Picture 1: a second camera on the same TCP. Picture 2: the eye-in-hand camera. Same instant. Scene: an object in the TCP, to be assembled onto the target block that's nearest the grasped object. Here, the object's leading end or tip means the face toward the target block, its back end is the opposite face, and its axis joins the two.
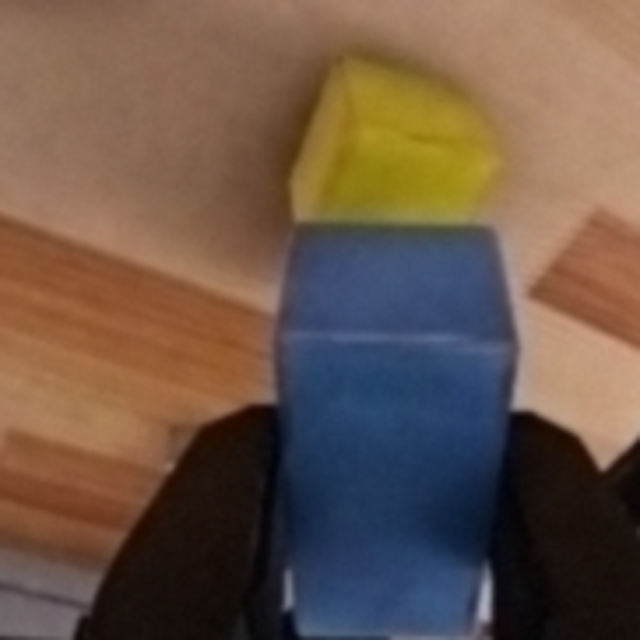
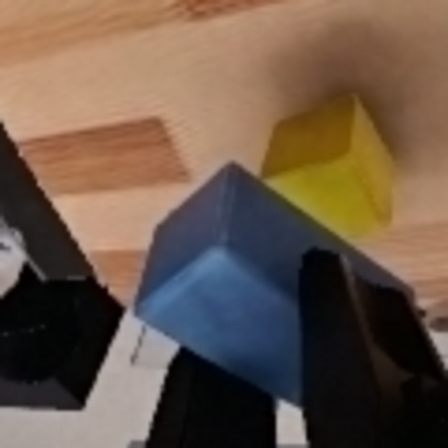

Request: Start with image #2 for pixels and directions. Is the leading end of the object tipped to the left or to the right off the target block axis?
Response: Left
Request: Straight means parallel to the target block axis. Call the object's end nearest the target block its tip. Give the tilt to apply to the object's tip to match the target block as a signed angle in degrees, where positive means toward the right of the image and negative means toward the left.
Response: +7.5°
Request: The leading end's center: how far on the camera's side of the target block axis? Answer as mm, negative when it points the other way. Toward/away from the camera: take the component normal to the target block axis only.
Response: 12
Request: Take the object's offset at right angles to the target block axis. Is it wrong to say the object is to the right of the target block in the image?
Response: Yes
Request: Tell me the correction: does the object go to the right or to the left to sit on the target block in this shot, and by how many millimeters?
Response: To the right, 6 millimeters
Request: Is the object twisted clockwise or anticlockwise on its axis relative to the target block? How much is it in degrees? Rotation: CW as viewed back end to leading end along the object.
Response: Anticlockwise, 19.4°
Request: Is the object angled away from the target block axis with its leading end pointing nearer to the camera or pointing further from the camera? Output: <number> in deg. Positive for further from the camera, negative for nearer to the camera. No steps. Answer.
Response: 4.7
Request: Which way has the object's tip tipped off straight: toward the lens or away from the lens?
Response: Away from the lens, by 4.7°.
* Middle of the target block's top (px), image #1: (401, 209)
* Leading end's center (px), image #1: (388, 384)
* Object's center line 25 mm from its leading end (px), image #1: (389, 499)
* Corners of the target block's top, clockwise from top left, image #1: (354, 115), (508, 160), (441, 291), (297, 259)
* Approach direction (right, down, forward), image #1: [-0.16, -0.72, 0.68]
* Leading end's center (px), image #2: (289, 260)
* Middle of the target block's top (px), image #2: (324, 207)
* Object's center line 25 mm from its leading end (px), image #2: (285, 342)
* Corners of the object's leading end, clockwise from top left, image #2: (152, 226), (232, 154), (417, 288), (334, 341)
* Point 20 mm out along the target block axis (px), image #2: (314, 259)
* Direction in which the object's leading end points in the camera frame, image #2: [0.12, -0.51, 0.85]
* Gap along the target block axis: 33 mm
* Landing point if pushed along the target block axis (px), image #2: (309, 171)
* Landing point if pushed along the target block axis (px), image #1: (363, 266)
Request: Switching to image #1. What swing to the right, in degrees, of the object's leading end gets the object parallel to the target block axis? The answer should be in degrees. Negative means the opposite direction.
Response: -7.2
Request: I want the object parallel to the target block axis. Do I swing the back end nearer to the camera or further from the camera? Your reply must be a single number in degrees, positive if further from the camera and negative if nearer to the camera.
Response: 5.2
